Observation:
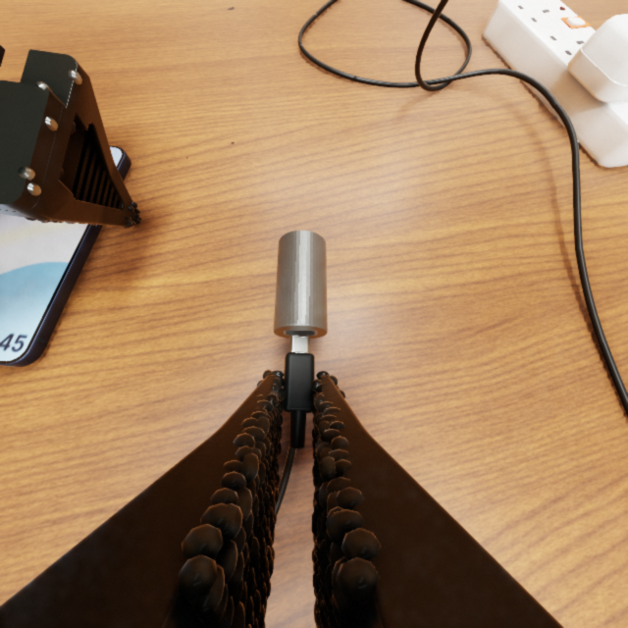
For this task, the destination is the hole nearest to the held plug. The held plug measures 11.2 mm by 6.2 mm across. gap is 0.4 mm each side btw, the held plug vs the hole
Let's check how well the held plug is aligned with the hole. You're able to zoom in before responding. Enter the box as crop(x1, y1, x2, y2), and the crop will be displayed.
crop(230, 310, 370, 450)
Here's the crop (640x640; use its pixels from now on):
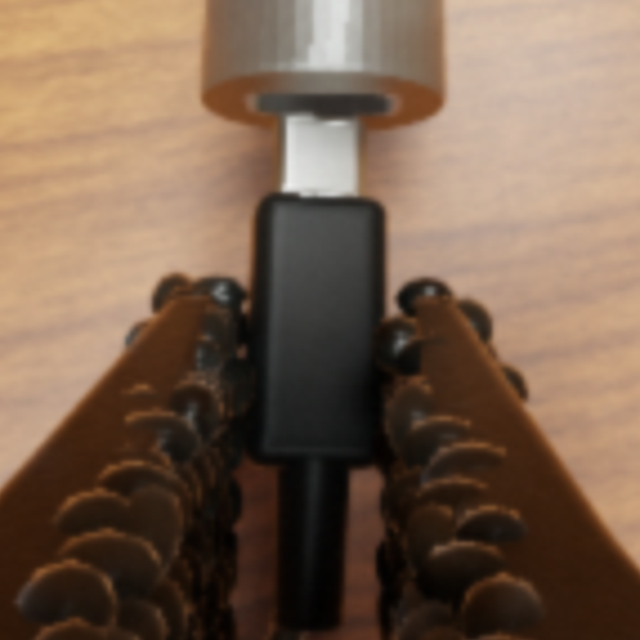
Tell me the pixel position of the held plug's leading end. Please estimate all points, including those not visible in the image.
(321, 116)
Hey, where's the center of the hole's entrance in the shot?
(323, 104)
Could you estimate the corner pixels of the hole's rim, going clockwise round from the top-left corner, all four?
(250, 93), (393, 94), (391, 115), (257, 114)
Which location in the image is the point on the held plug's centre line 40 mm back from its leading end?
(308, 629)
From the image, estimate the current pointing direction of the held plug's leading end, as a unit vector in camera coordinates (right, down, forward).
[0.00, -0.91, 0.41]
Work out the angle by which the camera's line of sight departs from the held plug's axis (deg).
71 deg
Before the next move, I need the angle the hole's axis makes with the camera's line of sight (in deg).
75 deg
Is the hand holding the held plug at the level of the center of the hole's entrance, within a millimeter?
yes
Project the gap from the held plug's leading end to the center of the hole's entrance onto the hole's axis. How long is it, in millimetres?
0.6 mm
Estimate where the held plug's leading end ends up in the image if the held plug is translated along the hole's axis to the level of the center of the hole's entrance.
(321, 110)
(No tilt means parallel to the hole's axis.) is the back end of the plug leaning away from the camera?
no
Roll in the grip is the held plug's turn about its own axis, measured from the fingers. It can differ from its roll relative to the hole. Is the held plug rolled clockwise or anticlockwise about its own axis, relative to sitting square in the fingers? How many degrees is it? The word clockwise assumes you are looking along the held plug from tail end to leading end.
clockwise, 11 deg
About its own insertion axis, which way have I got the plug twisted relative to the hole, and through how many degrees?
Clockwise, through 12 degrees.
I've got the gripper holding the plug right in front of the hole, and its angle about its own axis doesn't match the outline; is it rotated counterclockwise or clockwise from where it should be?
It's rotated 12° clockwise from where it should be.
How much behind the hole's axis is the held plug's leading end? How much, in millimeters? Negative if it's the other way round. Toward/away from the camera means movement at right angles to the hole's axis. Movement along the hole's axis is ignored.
+1.9
